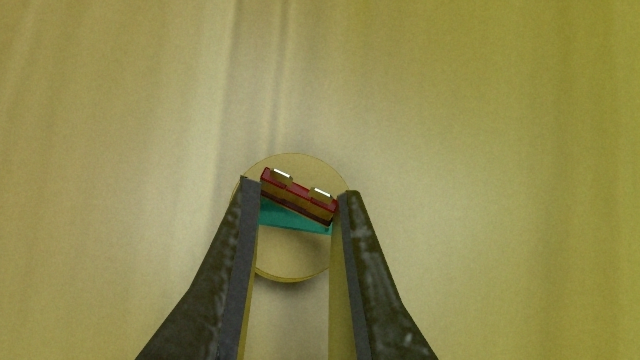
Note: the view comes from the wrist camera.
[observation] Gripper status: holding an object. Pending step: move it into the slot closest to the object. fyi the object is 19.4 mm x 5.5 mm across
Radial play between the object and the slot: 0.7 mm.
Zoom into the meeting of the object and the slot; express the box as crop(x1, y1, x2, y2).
crop(200, 150, 340, 290)
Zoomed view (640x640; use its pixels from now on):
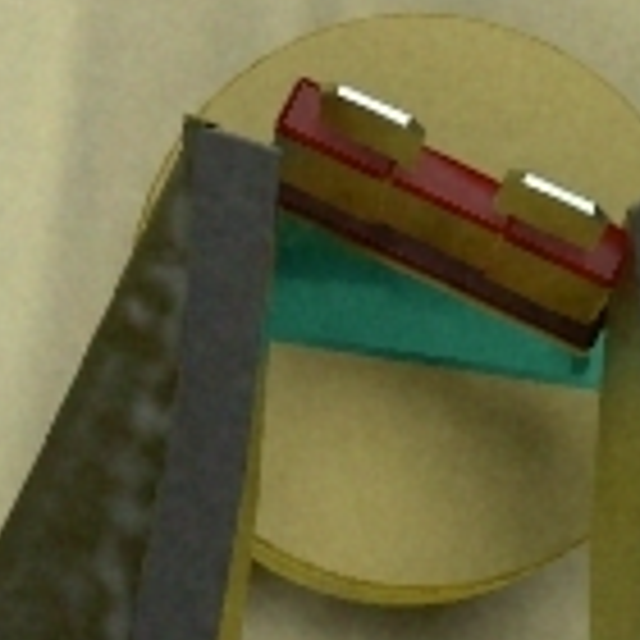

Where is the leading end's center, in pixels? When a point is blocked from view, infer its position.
[439, 232]

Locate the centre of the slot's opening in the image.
[422, 295]

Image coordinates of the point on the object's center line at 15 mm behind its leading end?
[460, 170]

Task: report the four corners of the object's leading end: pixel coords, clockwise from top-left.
[294, 105], [630, 266], [587, 360], [247, 198]

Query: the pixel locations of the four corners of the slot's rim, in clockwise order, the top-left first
[258, 212], [602, 265], [587, 378], [239, 325]

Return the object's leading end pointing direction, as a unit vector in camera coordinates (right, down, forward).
[-0.10, 0.23, 0.97]

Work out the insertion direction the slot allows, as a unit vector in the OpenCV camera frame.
[-0.10, 0.20, 0.98]

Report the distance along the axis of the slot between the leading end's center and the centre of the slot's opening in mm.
Unclear from nearly end-on: probably 13 to 31 mm. A look from the side would settle it.

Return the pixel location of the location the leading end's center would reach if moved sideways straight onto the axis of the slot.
[449, 233]

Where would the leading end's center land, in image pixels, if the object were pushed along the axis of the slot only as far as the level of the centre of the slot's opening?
[414, 295]

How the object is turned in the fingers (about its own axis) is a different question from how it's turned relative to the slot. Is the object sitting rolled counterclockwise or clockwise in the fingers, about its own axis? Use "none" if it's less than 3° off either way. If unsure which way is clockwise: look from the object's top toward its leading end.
Clockwise

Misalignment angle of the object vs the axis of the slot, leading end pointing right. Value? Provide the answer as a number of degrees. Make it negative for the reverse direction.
0

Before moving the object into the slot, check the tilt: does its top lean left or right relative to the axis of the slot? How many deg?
0°

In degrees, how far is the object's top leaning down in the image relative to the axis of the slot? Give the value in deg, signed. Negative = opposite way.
-2

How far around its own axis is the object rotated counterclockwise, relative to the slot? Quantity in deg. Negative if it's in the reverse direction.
-17

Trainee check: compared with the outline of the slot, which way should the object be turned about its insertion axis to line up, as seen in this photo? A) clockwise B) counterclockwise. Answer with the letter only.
B
